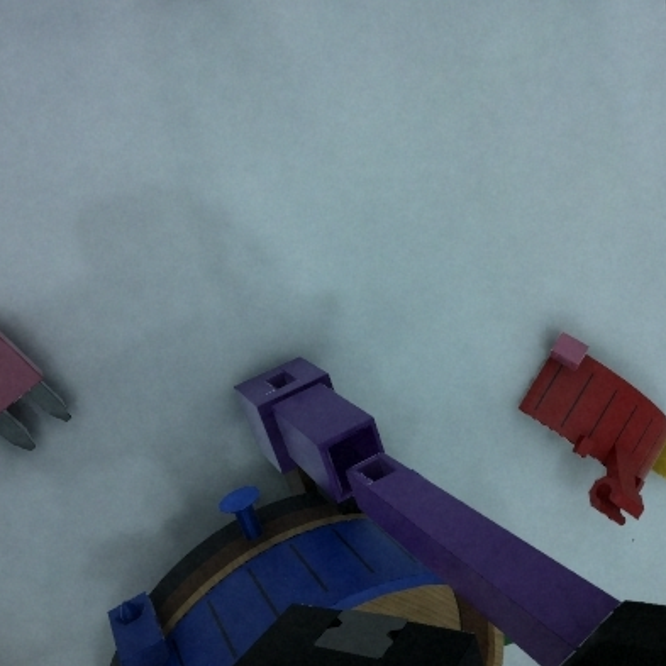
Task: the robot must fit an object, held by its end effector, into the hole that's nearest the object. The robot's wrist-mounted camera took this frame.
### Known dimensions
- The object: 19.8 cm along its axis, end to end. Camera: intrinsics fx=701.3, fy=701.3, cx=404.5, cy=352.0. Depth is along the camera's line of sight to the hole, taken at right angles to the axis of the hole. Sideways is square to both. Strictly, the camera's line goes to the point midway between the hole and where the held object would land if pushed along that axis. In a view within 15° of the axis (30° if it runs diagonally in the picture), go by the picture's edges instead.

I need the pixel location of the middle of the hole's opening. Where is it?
[356, 460]
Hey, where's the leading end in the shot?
[364, 475]
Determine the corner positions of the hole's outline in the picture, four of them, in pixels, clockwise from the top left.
[325, 447], [370, 425], [384, 472], [341, 495]
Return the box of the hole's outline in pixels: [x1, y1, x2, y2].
[325, 425, 384, 495]
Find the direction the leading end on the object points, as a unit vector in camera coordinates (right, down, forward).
[-0.44, -0.13, 0.89]
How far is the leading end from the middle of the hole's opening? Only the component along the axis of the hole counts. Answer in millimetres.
10.9 mm
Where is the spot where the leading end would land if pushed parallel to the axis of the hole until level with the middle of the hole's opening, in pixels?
[352, 465]
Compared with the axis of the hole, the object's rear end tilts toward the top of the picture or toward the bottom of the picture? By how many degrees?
up, 1°
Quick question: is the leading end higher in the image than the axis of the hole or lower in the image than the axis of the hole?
lower
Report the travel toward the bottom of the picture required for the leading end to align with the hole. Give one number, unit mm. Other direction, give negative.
-2.4
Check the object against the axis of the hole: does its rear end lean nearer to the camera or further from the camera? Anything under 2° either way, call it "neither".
nearer
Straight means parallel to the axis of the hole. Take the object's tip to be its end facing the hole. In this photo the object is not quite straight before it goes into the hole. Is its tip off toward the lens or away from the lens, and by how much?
Away from the lens, 6°
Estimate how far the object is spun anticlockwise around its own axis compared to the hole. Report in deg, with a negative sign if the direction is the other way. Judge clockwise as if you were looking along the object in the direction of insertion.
0
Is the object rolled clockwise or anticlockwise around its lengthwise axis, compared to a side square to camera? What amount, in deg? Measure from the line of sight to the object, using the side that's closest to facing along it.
clockwise, 30°
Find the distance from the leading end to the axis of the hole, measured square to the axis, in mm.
2.4 mm
